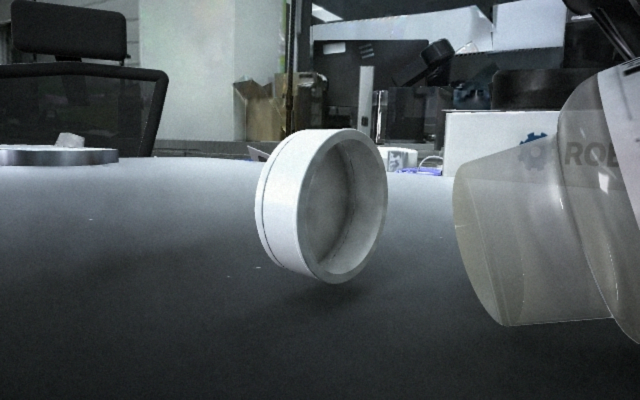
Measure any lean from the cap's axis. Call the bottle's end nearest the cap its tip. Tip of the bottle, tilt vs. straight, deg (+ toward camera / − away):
-3°
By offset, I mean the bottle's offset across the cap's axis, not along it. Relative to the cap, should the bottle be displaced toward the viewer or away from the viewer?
Toward the viewer
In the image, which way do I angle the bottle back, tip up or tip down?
Tip up
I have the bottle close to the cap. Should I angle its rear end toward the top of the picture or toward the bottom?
Bottom
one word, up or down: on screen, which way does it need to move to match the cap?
up
